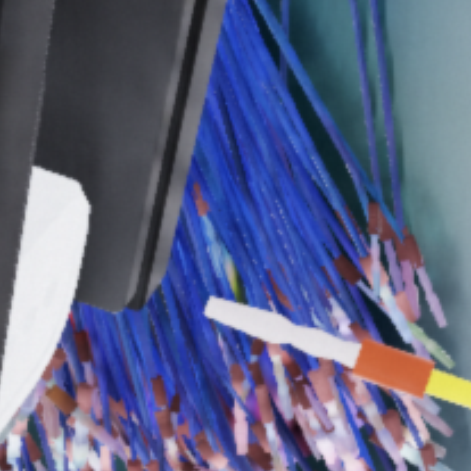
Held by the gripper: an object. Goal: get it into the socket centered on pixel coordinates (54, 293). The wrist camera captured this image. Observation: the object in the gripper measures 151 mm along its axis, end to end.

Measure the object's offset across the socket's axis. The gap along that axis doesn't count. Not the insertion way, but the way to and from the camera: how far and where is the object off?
6.8 mm too close to the camera
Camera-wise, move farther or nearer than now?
Farther
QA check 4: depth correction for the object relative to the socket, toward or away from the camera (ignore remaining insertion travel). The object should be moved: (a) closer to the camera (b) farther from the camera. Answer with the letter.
b
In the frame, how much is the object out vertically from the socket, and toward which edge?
3.0 mm, toward the top edge
